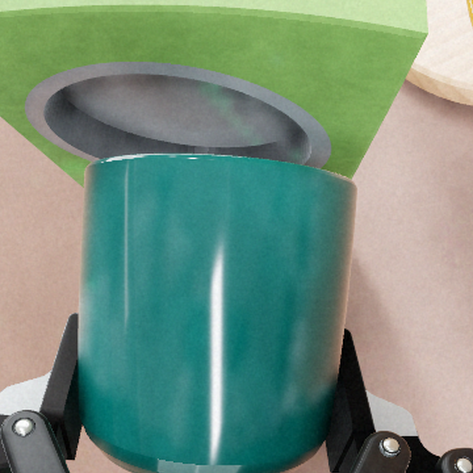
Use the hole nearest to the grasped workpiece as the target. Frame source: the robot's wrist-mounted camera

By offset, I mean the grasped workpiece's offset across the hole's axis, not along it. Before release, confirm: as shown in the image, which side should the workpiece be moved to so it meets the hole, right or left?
Left
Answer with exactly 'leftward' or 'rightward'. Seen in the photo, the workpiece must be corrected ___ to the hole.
leftward
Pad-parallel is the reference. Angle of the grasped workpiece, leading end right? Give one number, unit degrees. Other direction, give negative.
0
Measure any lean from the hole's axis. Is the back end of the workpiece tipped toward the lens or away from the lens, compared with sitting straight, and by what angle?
Away from the lens, 10°
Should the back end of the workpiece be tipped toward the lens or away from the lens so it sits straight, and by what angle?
Toward the lens, 10°
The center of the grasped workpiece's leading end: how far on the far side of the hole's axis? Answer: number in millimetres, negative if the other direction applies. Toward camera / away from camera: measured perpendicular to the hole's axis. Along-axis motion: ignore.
-6.4
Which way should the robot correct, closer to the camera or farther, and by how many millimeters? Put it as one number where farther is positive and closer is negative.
+6.4 mm
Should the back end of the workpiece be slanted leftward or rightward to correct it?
It should be slanted leftward.
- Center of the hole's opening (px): (176, 139)
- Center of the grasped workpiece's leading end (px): (221, 176)
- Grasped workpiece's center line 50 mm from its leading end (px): (208, 360)
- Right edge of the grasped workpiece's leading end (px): (350, 189)
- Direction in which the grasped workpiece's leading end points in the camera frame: [0.07, -0.99, -0.10]
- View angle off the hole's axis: 69°
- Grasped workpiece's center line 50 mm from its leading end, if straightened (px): (194, 364)
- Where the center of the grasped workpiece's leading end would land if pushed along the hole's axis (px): (226, 138)
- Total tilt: 11°
